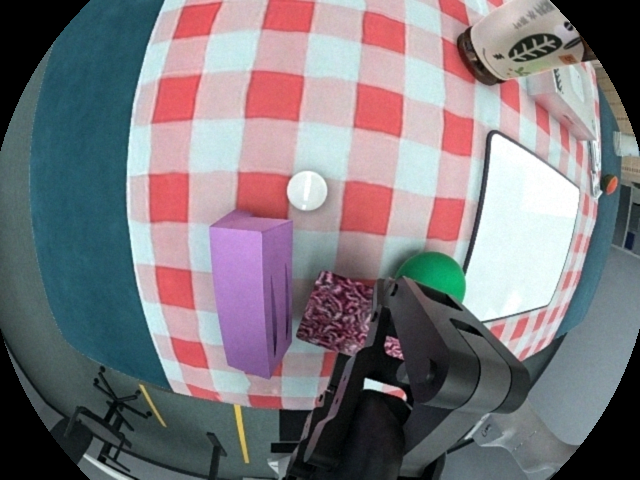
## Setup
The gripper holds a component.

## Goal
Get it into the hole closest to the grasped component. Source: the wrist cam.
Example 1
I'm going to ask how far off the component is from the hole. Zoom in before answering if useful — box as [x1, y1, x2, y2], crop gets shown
[250, 220, 410, 380]
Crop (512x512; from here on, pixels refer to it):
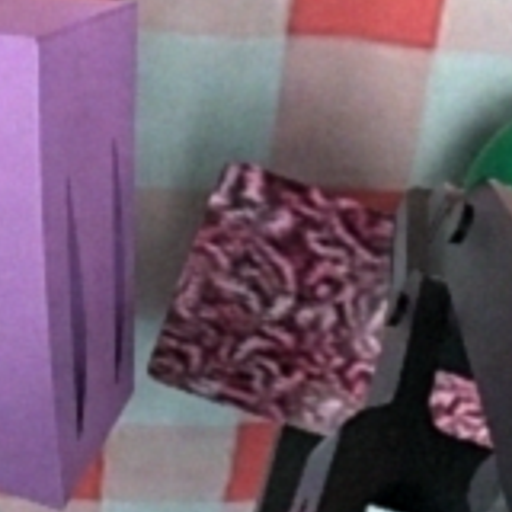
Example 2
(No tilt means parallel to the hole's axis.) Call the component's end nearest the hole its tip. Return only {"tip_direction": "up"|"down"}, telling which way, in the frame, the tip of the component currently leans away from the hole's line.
{"tip_direction": "up"}
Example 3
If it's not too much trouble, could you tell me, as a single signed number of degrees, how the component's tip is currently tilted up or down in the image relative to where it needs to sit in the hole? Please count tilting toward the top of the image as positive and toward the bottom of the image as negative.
+10.7°
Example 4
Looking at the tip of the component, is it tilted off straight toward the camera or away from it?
Toward
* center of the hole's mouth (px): (119, 263)
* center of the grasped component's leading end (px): (182, 273)
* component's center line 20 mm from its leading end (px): (276, 306)
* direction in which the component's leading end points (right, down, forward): [-0.94, -0.35, 0.04]
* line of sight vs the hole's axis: 71.6 degrees
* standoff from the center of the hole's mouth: 13 mm
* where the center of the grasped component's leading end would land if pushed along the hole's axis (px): (120, 261)
